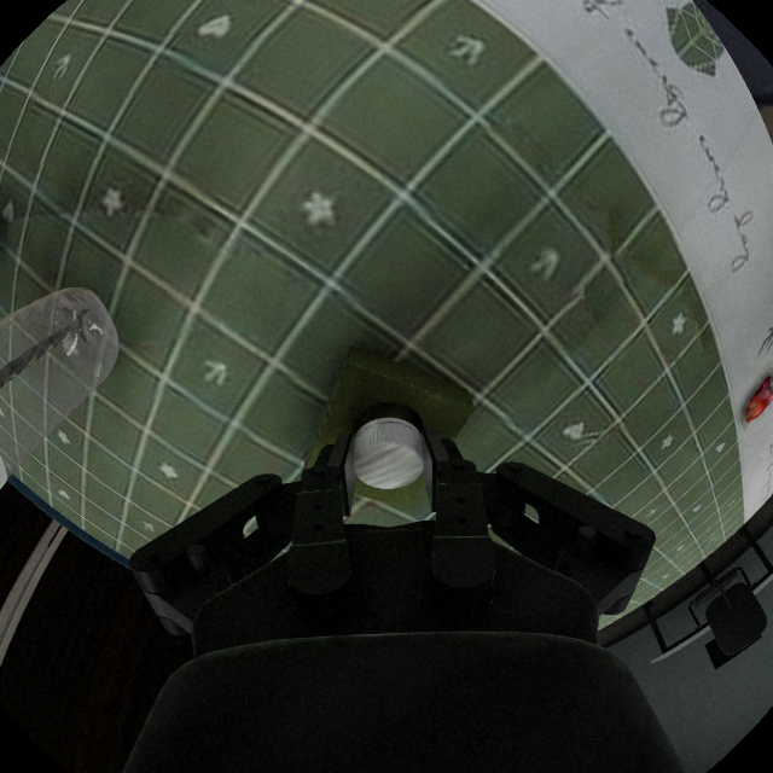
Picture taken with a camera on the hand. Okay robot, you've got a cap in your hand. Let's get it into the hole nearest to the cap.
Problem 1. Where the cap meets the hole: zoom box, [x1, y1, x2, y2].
[330, 360, 480, 510]
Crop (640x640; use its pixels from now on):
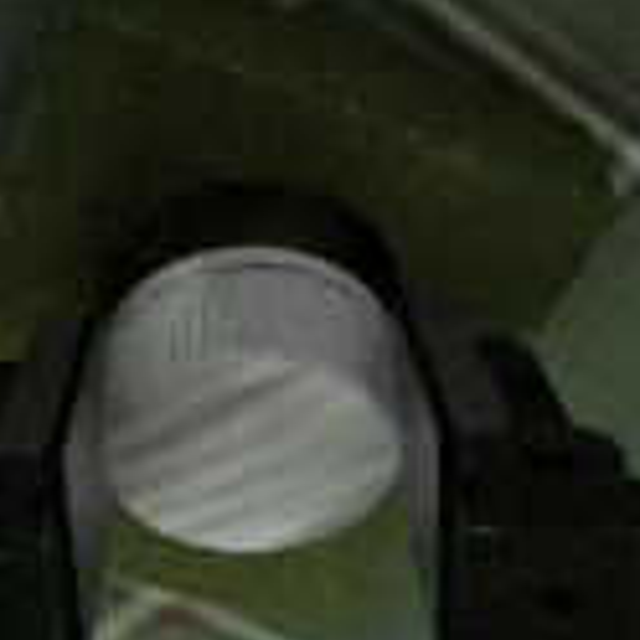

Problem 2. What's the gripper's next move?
Tilt the cap's back end 5 deg nearer to the camera, pivoting on its leading end. Then push it straight in.
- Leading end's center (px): (249, 353)
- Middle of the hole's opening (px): (248, 309)
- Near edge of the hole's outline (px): (240, 179)
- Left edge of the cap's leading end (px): (106, 360)
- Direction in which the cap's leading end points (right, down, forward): [-0.03, -0.58, 0.81]
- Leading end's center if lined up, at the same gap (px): (250, 354)
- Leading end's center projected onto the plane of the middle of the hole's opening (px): (246, 307)
